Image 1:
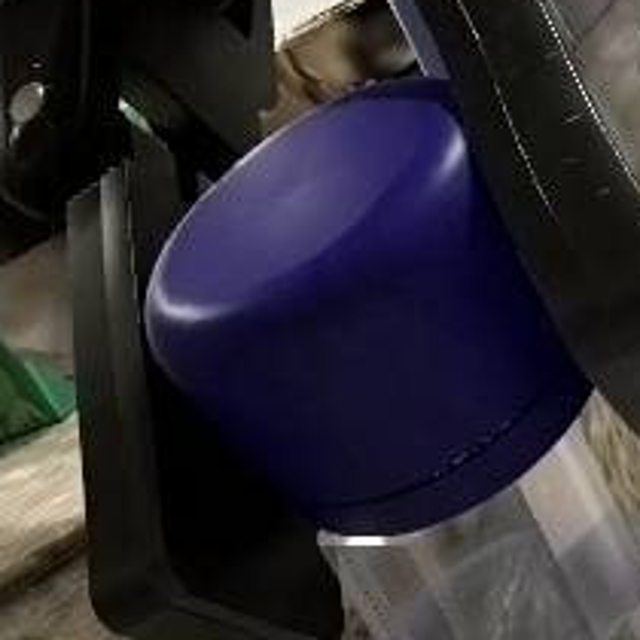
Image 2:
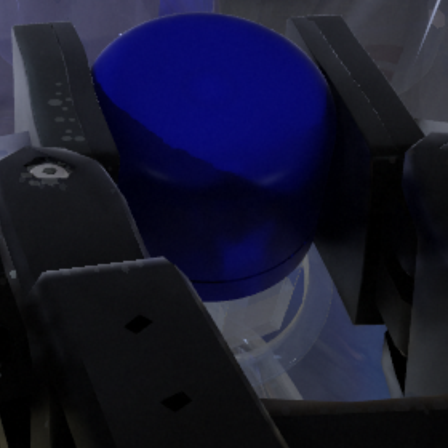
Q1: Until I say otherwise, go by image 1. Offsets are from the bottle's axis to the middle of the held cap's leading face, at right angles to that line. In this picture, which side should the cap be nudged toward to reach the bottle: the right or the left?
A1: It should be nudged toward the left.

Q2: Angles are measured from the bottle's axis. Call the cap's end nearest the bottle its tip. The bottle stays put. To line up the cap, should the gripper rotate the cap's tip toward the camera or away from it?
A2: Rotate the tip 15° toward the camera.

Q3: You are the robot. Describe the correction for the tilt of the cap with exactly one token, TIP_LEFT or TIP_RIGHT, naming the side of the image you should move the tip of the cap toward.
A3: TIP_LEFT

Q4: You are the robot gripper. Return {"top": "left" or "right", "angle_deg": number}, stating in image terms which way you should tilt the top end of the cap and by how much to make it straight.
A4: {"top": "right", "angle_deg": 8}

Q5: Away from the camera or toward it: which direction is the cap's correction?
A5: Away from the camera.

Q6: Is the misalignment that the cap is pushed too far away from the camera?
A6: No

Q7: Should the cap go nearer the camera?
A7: No
